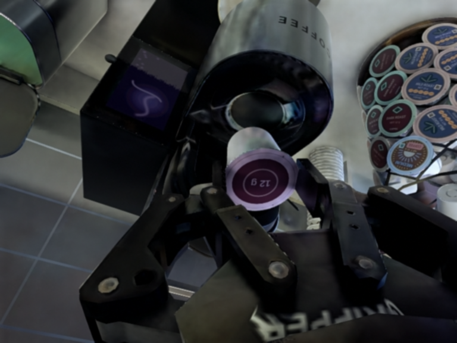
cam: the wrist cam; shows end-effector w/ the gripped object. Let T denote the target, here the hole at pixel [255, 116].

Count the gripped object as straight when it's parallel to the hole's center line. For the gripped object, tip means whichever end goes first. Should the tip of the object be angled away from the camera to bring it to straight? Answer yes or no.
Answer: no

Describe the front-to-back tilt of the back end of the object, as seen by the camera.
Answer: Leaning toward the camera

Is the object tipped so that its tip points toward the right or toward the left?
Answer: Its tip points toward the left.

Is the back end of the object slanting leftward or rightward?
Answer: It slants rightward.

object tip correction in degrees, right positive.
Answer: 13.3

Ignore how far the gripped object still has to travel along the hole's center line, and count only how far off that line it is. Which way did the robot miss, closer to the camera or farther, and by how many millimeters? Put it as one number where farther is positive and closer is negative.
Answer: -10 mm
